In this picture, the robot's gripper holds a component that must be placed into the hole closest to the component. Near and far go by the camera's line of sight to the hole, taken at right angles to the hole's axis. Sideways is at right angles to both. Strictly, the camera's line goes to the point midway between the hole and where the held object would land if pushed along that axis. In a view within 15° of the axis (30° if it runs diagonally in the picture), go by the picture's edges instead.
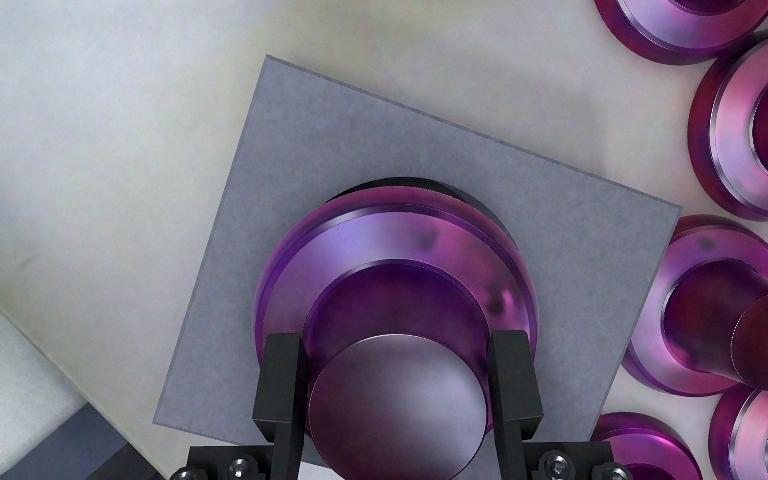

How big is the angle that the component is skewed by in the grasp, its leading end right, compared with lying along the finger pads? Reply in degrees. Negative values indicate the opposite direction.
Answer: 0
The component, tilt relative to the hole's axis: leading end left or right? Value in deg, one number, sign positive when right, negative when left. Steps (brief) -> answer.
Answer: Leading end at (395, 328)
30 mm back along its center line: (396, 379)
If it were straight, that would be at (413, 368)
The difference has a component of 19.4 px left
At about 4.43 px/mm, that's 19.4 / 4.43 = 4.4 mm
Its back end leans asin(4.4 / 30) = 8° that way, so its leading end points right
Answer: 8
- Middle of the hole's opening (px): (402, 307)
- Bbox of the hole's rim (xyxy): [271, 177, 528, 429]
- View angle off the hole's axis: 18 deg
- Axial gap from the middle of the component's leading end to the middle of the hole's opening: 18.1 mm
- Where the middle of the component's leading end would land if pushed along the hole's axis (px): (387, 310)
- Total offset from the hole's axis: 4.9 mm
